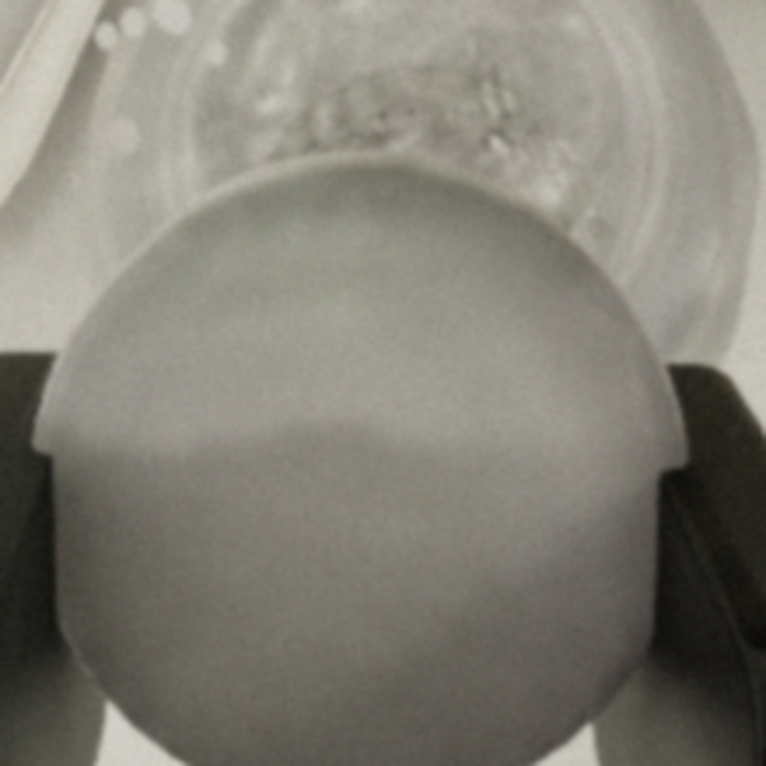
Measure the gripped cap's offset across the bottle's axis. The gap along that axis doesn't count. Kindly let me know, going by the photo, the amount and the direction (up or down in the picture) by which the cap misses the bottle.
Down, 6 mm
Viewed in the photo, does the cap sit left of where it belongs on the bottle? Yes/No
Yes
